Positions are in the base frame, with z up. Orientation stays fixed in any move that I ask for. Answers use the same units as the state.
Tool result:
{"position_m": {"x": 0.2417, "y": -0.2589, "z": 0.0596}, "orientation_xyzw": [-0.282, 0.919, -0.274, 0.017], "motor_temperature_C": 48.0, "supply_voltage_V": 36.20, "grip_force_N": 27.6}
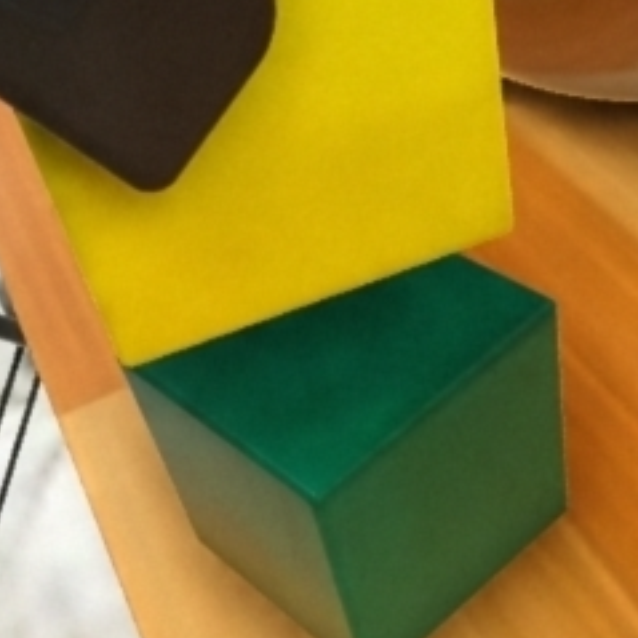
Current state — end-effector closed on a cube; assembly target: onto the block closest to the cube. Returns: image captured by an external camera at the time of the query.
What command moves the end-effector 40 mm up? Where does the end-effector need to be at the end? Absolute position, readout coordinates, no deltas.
{"x": 0.2417, "y": -0.2589, "z": 0.0996}

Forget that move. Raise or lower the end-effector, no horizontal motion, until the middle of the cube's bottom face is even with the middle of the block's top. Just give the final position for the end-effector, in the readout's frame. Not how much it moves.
{"x": 0.2417, "y": -0.2589, "z": 0.0449}
